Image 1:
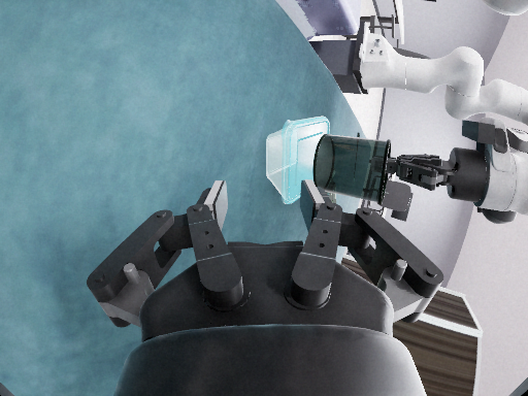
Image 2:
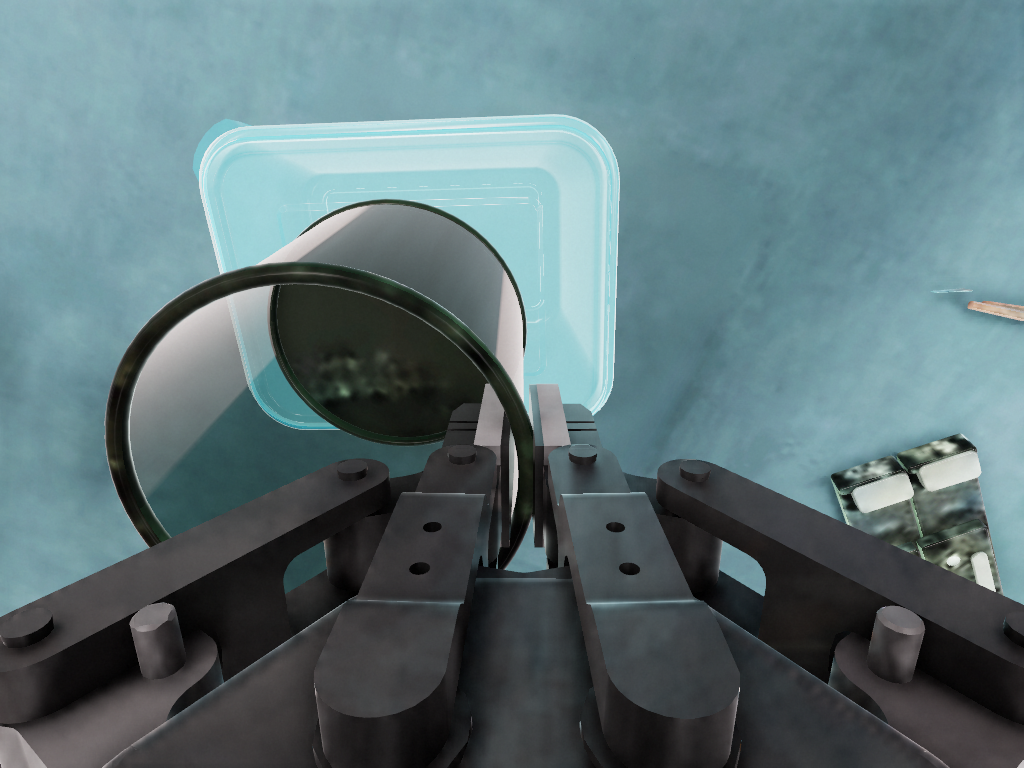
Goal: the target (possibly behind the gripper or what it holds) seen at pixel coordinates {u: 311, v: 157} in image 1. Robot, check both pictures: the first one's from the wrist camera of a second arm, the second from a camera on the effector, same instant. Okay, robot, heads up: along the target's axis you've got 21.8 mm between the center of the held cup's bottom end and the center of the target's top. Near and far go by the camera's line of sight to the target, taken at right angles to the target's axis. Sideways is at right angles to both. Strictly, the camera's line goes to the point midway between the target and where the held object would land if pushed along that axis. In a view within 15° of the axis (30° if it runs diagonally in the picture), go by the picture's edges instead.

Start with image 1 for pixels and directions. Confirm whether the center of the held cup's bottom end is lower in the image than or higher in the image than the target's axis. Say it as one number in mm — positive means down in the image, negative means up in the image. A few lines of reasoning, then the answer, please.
Leading end at (323, 162), target at (311, 157)
Gap along the axis ≈ 21.8 mm
Pushed straight on, it lands at (310, 159)
Its miss has a component of 2.9 px down in the image
Scale that way ≈ 0.66 px/mm
Offset = 2.9 / 0.66 = 4.4 mm
So: 4.4
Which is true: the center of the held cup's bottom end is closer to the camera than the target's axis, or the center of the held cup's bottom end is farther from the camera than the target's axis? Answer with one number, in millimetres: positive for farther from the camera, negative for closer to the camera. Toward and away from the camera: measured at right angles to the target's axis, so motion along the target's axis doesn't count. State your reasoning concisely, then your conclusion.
Image 1: leading end at (323, 162), target at (311, 157)
Image 2: leading end at (398, 329), target at (416, 295)
Let g be the gap along the axis, d the offset away from image 1's camera, and s the offset downward in image 1
s ≈ 4.4 mm
In image 1 it looks 19.5 mm out along the axis: 0.92 g + 0.4 d = 19.5
In image 2 it looks 0.1 mm across the axis (right is positive): 0.97 d + 0.25 s = 0.1
Solving: g = 21.6 mm, d = -1.0 mm
So: -1.0
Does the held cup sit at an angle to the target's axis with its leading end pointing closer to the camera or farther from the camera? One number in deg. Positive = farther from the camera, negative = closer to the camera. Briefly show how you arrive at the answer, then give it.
If it were straight, the held cup would be seen about 70° from end-on
It's seen about 71° from end-on
Its back end leans 71 - 70 = 1° farther from the camera, so its leading end points closer to the camera
So: -1
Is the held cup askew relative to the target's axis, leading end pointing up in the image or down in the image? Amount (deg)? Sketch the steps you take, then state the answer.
Leading end at (323, 162)
50 mm back along its center line: (356, 167)
If it were straight, that would be at (356, 169)
The difference has a component of 2.5 px up in the image
At about 0.72 px/mm, that's 2.5 / 0.72 = 3.5 mm
Its back end leans asin(3.5 / 50) = 4° that way, so its leading end points down in the image
So: 4 deg down
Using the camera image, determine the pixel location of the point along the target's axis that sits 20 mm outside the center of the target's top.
(323, 159)
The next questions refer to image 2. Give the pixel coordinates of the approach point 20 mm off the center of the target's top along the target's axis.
(405, 316)
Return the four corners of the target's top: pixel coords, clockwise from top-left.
(273, 206), (541, 198), (545, 376), (308, 379)
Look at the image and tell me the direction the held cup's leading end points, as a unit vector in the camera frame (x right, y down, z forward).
[0.02, -0.40, 0.92]
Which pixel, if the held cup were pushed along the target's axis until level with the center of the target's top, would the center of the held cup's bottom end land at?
(411, 306)
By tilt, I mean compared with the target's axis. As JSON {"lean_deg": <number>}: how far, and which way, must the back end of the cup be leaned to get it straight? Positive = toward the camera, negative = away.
{"lean_deg": -4}
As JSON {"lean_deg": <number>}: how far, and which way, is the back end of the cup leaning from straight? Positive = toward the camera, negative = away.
{"lean_deg": 4}
